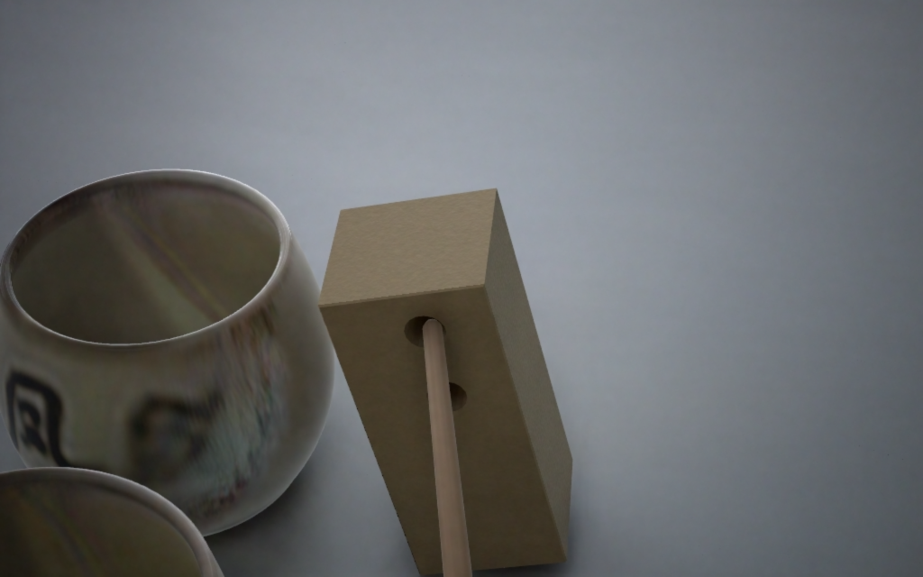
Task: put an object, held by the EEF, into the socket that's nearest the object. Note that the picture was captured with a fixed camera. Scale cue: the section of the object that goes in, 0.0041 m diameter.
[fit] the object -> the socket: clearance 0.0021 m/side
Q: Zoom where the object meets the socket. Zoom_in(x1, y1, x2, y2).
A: zoom_in(350, 260, 520, 430)
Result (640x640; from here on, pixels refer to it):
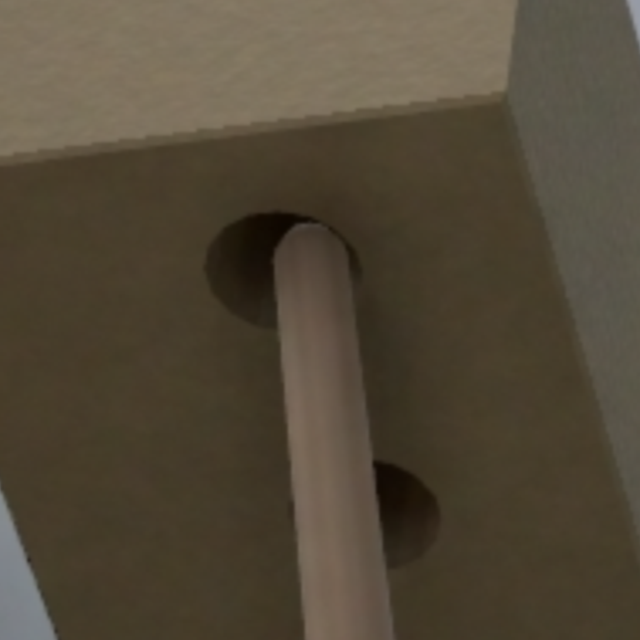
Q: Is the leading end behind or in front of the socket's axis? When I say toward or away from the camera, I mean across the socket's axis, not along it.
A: in front
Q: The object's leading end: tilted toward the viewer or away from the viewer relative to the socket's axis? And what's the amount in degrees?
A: toward, 2.3 deg
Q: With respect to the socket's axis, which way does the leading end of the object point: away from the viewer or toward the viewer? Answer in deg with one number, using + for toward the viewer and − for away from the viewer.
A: +2.3
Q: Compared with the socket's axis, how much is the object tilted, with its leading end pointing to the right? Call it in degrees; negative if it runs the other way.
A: -10.5
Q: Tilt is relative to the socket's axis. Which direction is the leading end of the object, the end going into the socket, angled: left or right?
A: left
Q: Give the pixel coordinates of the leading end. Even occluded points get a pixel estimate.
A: [308, 235]
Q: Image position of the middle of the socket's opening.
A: [283, 272]
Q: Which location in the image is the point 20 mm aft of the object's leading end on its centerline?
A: [337, 517]
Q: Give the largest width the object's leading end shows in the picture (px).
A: 73 px
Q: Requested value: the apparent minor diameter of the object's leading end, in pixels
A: 51 px
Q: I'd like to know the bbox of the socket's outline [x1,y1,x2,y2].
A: [203, 211, 363, 332]
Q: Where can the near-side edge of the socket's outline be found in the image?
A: [293, 212]
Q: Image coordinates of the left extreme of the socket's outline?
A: [204, 259]
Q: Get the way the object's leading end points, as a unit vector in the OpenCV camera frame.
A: [-0.08, -0.69, 0.72]
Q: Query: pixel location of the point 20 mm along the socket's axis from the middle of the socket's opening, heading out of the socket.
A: [240, 535]
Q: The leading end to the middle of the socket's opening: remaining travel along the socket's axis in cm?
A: 0.04 cm
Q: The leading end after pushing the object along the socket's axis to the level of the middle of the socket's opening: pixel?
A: [308, 230]
